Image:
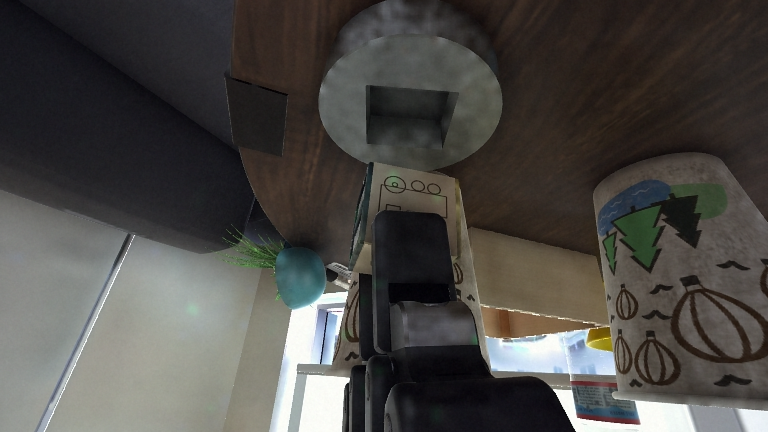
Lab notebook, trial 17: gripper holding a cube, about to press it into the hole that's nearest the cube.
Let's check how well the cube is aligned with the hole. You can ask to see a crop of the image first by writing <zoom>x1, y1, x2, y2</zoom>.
<zoom>320, 40, 550, 270</zoom>
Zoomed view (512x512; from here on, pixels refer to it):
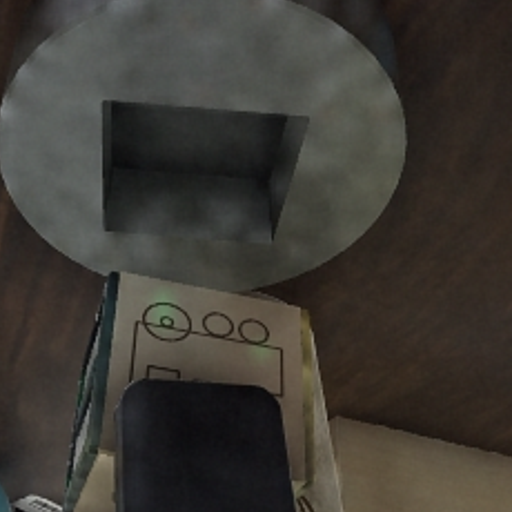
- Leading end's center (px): (186, 337)
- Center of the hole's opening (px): (195, 180)
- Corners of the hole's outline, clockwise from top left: (101, 99), (311, 116), (271, 244), (103, 231)
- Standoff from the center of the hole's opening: 31.8 mm
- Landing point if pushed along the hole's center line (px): (193, 193)
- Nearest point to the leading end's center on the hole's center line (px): (189, 326)
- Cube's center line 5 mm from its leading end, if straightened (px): (185, 363)
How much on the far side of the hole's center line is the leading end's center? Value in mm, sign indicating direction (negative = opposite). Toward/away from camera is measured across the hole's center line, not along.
3.4
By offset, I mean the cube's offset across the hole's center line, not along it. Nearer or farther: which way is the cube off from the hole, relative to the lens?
Farther
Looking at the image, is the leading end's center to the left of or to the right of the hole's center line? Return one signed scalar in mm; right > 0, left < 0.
-0.4
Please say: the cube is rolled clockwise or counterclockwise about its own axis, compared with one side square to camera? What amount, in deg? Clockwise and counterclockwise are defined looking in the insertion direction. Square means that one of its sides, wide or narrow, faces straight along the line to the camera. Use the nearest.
14° clockwise
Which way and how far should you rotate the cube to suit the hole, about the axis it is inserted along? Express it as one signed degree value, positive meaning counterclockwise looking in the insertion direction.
+10°
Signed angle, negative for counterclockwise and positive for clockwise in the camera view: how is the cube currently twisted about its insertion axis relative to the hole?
10°
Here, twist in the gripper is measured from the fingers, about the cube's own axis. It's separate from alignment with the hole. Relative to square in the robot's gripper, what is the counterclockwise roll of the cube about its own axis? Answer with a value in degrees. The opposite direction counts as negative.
0
